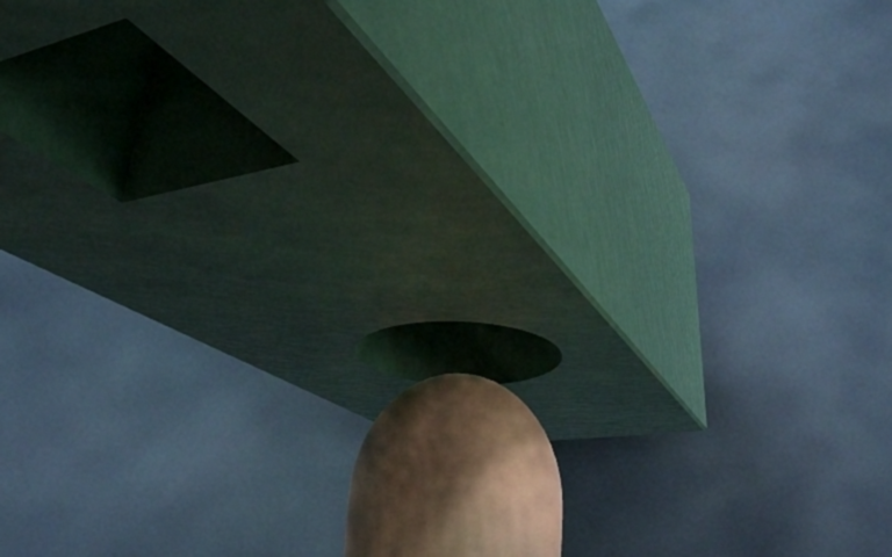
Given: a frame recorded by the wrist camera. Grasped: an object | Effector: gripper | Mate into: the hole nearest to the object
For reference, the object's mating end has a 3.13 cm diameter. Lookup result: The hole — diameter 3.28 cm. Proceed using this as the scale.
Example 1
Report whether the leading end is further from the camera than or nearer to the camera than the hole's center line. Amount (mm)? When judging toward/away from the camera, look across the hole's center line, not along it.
Nearer, 3.4 mm
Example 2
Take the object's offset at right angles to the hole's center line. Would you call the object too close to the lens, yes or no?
Yes
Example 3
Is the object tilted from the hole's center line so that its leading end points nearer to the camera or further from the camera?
Nearer
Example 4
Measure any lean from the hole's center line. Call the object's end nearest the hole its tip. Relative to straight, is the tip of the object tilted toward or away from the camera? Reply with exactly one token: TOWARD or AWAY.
TOWARD
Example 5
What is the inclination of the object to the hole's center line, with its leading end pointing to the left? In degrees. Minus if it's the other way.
-1
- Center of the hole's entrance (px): (458, 356)
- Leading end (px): (462, 375)
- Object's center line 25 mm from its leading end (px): (452, 544)
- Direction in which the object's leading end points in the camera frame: [0.06, -0.94, 0.33]
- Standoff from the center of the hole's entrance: 4.1 mm
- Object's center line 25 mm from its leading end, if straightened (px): (456, 543)
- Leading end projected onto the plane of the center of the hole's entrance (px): (463, 350)
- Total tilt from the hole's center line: 4°
